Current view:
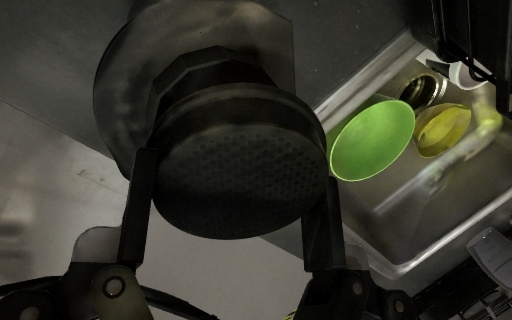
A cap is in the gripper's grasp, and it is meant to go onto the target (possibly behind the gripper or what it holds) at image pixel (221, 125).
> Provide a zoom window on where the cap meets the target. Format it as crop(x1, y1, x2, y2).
crop(100, 0, 380, 280)
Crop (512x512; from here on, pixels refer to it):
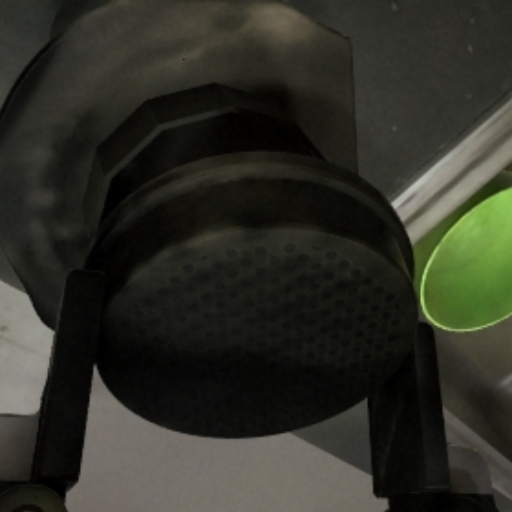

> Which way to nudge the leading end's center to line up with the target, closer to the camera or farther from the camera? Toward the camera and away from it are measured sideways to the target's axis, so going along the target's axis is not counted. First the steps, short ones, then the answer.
Leading end at (251, 291), target at (221, 229)
Gap along the axis ≈ 21.2 mm
Pushed straight on, it lands at (224, 241)
Its miss has a component of 12.3 px farther from the camera
Scale that way ≈ 3.22 px/mm
Offset = 12.3 / 3.22 = 3.8 mm
Final answer: Closer

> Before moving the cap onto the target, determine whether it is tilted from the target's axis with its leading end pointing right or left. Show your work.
Leading end at (251, 291)
10 mm back along its center line: (256, 323)
If it were straight, that would be at (265, 319)
The difference has a component of 10.1 px left
At about 4.62 px/mm, that's 10.1 / 4.62 = 2.2 mm
Its rear end leans asin(2.2 / 10) = 13° that way, so its leading end points right
Final answer: Right

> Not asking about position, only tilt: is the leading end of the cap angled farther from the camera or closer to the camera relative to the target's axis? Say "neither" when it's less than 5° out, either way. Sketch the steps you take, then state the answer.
Leading end at (251, 291)
10 mm back along its center line: (256, 323)
If it were straight, that would be at (265, 319)
The difference has a component of 0.5 px farther from the camera
At about 3.23 px/mm, that's 0.5 / 3.23 = 0.2 mm
Its rear end leans asin(0.2 / 10) = 1° that way, so its leading end points closer to the camera
Final answer: neither

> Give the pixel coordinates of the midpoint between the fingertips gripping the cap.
(254, 285)

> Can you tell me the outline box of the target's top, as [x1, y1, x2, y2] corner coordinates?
[89, 108, 335, 326]

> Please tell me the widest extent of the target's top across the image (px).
254 px

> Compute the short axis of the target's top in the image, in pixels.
209 px

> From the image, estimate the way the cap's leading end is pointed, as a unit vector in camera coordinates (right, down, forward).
[-0.16, -0.70, 0.70]

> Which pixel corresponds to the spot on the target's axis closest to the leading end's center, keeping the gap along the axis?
(247, 279)
